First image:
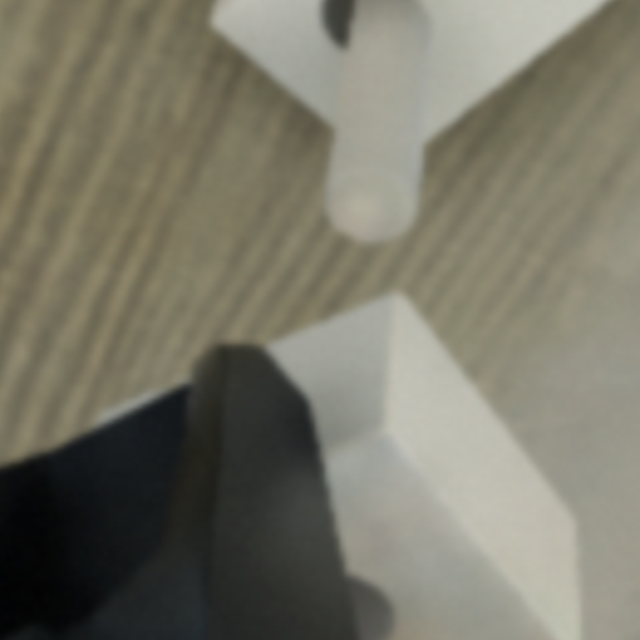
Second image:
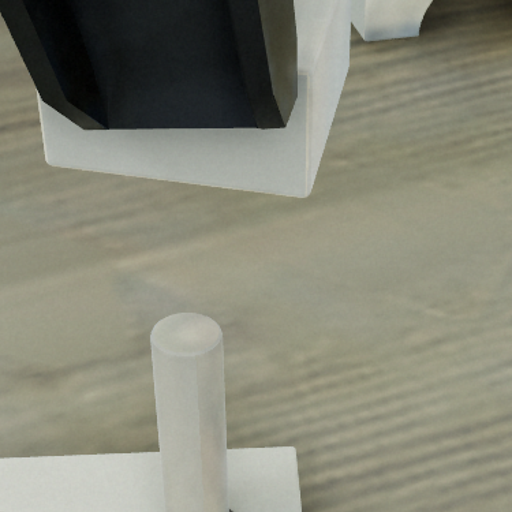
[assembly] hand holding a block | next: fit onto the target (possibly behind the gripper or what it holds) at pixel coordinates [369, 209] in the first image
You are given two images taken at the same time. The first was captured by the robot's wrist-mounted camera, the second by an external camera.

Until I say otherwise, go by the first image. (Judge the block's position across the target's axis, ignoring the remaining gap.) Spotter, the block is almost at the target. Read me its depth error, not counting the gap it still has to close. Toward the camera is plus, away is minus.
-4.8 mm
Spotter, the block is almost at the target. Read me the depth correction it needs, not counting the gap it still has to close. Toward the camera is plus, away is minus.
+4.8 mm
